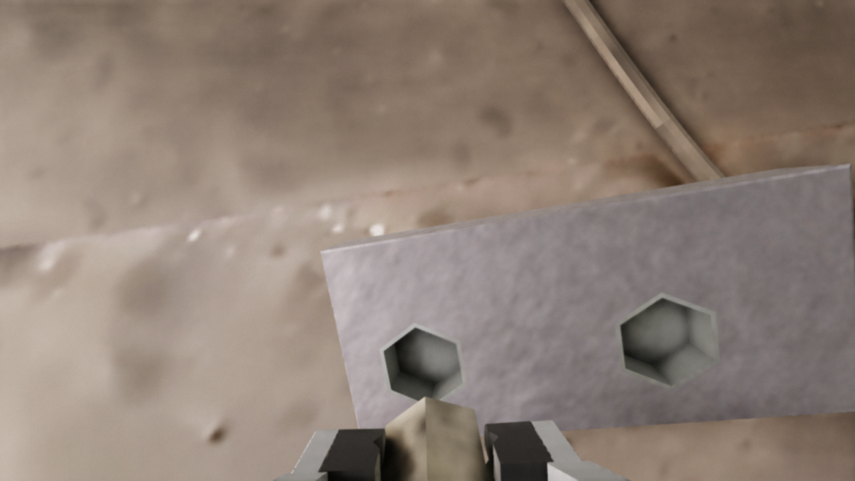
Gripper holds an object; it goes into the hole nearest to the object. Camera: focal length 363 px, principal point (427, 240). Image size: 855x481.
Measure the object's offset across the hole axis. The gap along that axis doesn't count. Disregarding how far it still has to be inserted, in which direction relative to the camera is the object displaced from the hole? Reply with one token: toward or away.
toward
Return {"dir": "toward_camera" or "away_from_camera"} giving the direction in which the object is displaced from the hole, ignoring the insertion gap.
{"dir": "toward_camera"}
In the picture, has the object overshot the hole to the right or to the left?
It has overshot to the right.
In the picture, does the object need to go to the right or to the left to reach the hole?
It needs to go to the left.
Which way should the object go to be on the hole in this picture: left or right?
left
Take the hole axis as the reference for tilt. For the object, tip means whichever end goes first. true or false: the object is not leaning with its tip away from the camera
true
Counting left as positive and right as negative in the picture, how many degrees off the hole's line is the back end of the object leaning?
-12°
